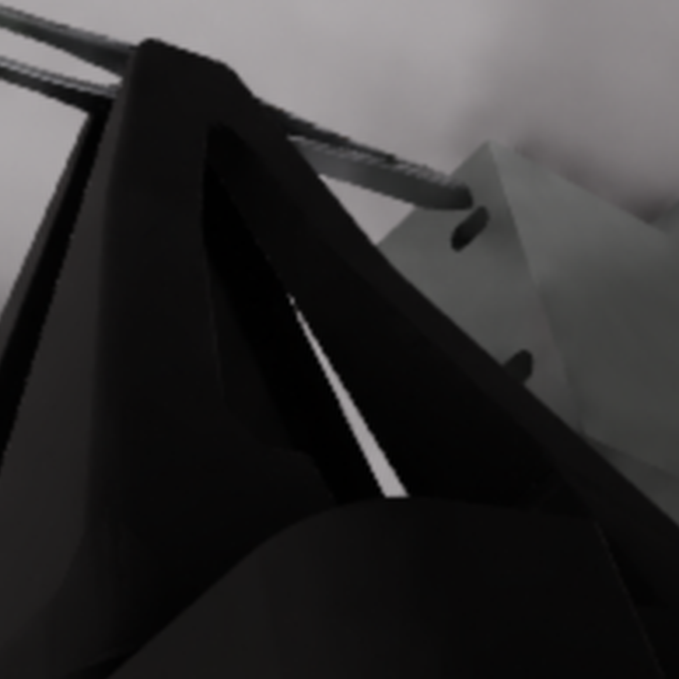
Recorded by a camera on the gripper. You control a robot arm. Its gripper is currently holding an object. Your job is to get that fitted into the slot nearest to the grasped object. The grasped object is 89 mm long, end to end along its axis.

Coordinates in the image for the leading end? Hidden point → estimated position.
[469, 203]

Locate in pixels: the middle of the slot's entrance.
[469, 228]

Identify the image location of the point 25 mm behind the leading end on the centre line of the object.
[343, 159]

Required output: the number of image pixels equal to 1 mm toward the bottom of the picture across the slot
7.0

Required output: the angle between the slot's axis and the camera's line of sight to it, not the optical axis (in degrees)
52

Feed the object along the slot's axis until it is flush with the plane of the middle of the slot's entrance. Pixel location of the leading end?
[474, 205]

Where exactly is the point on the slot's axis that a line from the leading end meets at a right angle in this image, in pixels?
[464, 226]

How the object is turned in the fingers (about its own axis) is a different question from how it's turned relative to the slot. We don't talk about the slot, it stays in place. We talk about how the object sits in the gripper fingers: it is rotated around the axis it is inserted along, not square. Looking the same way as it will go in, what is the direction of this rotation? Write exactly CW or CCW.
CW

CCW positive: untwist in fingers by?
+12°

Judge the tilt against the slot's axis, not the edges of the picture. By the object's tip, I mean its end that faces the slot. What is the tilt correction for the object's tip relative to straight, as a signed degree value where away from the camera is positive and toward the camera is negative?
-7°

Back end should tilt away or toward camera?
away
